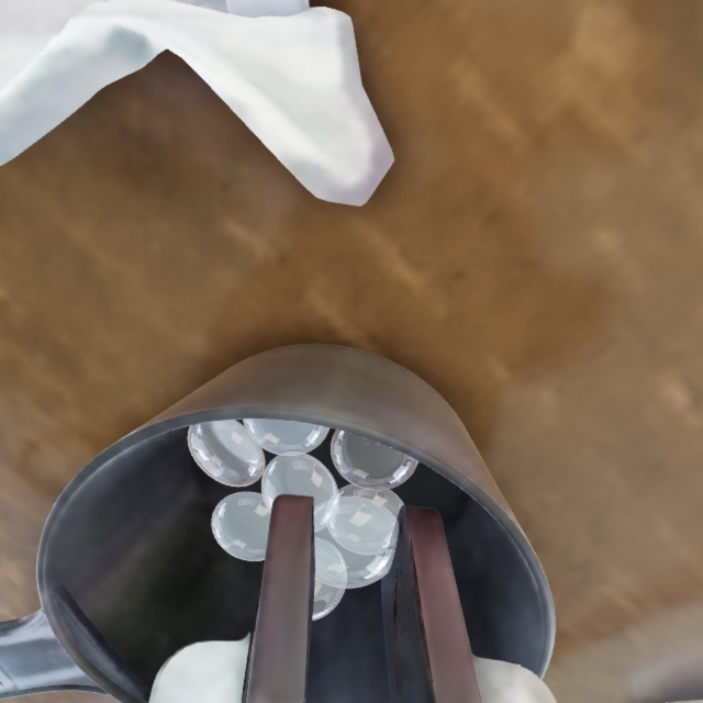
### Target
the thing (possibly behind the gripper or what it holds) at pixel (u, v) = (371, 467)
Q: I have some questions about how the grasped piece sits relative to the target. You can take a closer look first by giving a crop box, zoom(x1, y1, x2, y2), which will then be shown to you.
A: zoom(270, 400, 440, 570)
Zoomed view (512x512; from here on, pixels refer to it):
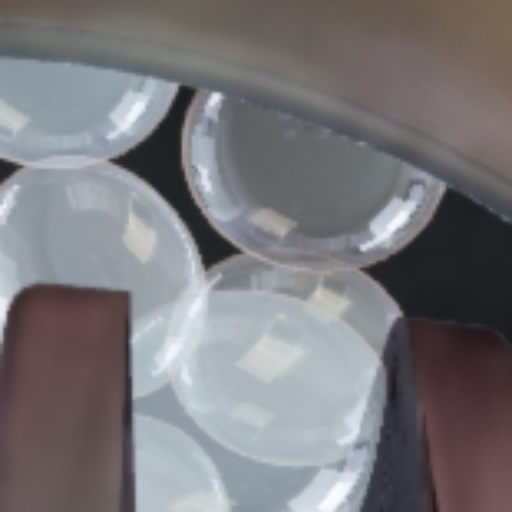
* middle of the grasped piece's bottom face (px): (234, 386)
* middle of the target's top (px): (305, 204)
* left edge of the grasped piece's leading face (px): (87, 375)
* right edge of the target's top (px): (388, 220)
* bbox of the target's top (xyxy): [223, 137, 388, 269]
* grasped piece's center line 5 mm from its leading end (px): (237, 448)
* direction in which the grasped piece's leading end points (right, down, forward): [-0.04, -0.47, 0.88]
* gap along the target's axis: 17.3 mm

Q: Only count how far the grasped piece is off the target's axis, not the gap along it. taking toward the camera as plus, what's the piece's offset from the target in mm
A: -0.9 mm

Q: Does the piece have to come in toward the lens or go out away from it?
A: in

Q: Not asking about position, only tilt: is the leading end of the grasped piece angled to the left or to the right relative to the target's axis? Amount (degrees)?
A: left, 10°

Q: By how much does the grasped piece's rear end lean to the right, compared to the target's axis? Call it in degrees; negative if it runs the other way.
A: 10
